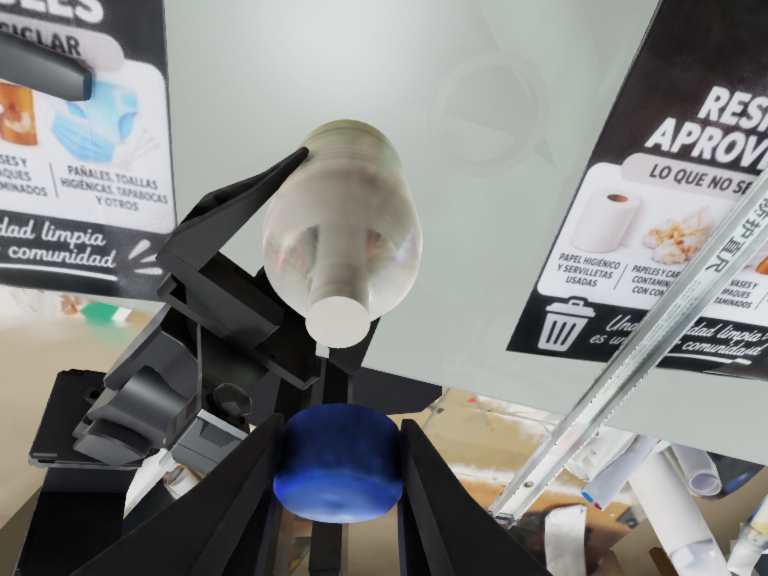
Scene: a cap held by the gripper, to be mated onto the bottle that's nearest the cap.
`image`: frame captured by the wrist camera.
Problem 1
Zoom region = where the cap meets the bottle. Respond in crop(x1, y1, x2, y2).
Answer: crop(110, 126, 560, 576)
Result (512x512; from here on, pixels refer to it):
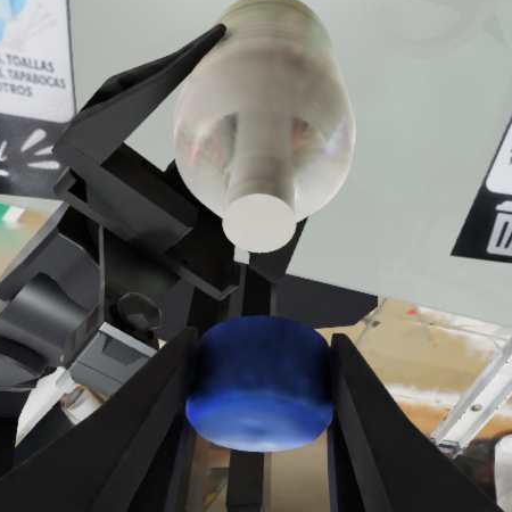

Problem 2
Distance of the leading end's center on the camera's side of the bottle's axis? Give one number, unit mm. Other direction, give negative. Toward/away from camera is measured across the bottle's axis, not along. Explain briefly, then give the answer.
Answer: Leading end at [264, 353], bottle at [259, 224]
Gap along the axis ≈ 59.6 mm
Pushed straight on, it lands at [270, 198]
Its miss has a component of 26.7 px toward the camera
Scale that way ≈ 2.52 px/mm
Offset = 26.7 / 2.52 = 10.6 mm
So: 10.6

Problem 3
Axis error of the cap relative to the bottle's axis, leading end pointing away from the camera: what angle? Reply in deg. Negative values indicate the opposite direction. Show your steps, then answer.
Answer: Leading end at [264, 353]
10 mm back along its center line: [261, 399]
If it were straight, that would be at [262, 395]
The difference has a component of 4.8 px away from the camera
At about 3.11 px/mm, that's 4.8 / 3.11 = 1.5 mm
Its rear end leans asin(1.5 / 10) = 9° that way, so its leading end points toward the camera
So: -9

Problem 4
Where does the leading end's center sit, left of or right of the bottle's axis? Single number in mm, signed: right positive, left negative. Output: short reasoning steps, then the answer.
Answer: Leading end at [264, 353], bottle at [259, 224]
Gap along the axis ≈ 59.6 mm
Pushed straight on, it lands at [270, 198]
Its miss has a component of 9.6 px right
Scale that way ≈ 3.1 px/mm
Offset = 9.6 / 3.1 = 3.1 mm
So: 3.1

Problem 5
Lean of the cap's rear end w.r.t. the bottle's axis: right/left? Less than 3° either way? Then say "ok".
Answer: ok
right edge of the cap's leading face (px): [329, 356]
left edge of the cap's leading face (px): [197, 350]
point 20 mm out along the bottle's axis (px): [256, 265]
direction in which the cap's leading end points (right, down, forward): [-0.01, -0.65, 0.76]
